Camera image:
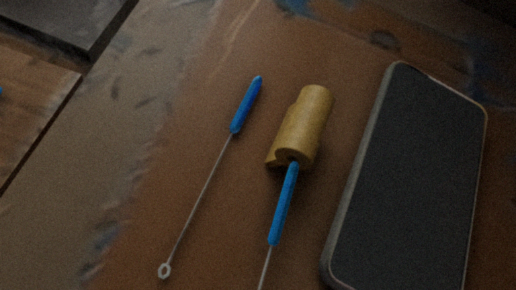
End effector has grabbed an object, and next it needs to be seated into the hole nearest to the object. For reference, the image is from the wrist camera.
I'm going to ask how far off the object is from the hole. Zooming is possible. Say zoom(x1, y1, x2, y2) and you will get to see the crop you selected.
zoom(240, 130, 340, 230)
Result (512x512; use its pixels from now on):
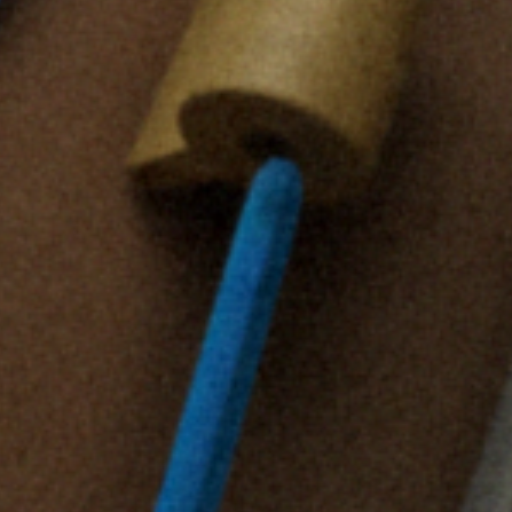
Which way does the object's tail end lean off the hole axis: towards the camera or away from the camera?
away
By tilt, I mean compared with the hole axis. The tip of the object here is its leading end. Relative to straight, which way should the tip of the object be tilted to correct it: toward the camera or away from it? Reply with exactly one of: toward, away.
away
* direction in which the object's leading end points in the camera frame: [0.29, -0.86, 0.41]
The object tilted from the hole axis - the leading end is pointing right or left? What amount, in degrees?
left, 5°
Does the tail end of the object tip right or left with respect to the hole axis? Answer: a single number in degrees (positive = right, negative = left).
+5
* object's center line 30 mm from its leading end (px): x=207, y=436
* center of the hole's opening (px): x=270, y=149
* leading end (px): x=284, y=164
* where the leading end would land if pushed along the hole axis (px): x=287, y=158
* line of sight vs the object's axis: 66°
